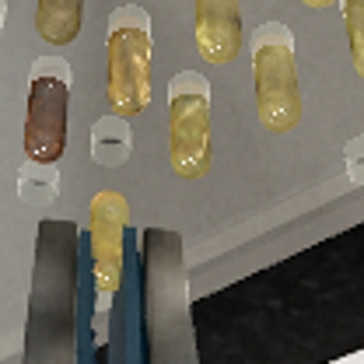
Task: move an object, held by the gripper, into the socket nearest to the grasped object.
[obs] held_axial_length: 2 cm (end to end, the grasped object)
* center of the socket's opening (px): (110, 152)
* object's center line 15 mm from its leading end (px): (107, 264)
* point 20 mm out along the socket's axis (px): (107, 243)
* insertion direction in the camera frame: [0.00, -0.72, 0.69]
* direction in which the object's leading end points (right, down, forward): [0.00, -0.72, 0.70]
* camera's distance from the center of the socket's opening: 18.9 cm
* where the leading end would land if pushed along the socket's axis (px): (110, 175)

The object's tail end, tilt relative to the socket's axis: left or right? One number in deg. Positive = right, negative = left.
0

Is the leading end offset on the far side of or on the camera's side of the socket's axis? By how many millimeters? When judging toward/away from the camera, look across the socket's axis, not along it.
far side, 5.1 mm

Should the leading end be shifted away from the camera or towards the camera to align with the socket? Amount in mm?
towards, 5.1 mm
